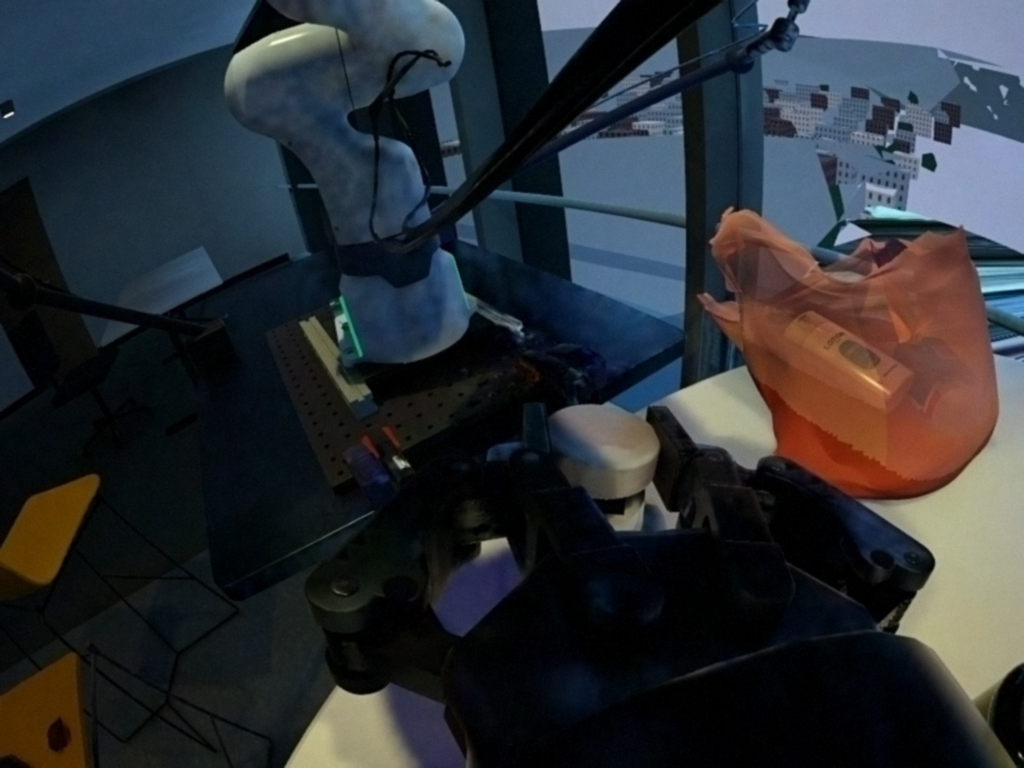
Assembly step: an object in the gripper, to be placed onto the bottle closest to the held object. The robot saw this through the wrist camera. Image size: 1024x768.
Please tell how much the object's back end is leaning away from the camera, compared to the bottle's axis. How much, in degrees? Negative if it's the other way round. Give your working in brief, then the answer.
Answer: Lower end at (597, 462)
10 mm back along its center line: (601, 438)
If it were straight, that would be at (596, 441)
The difference has a component of 3.2 px farther from the camera
At about 2.02 px/mm, that's 3.2 / 2.02 = 1.6 mm
Its back end leans asin(1.6 / 10) = 9° that way, so its lower end points closer to the camera
Answer: 9

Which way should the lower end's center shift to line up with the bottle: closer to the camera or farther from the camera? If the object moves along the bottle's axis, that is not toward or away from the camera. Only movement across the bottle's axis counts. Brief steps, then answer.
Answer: Lower end at (597, 462), bottle at (598, 491)
Gap along the axis ≈ 16.5 mm
Pushed straight on, it lands at (597, 494)
Its miss has a component of 3.3 px closer to the camera
Scale that way ≈ 2.02 px/mm
Offset = 3.3 / 2.02 = 1.6 mm
Answer: Farther

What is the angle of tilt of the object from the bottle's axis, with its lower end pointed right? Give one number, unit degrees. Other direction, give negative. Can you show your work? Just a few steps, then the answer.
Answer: Lower end at (597, 462)
10 mm back along its center line: (601, 438)
If it were straight, that would be at (596, 441)
The difference has a component of 4.8 px right
At about 3.01 px/mm, that's 4.8 / 3.01 = 1.6 mm
Its back end leans asin(1.6 / 10) = 9° that way, so its lower end points left
Answer: -9
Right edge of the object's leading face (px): (653, 468)
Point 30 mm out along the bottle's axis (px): (596, 429)
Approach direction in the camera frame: [0.13, 0.81, 0.56]
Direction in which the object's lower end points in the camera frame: [-0.05, 0.89, 0.45]
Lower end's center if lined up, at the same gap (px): (597, 459)
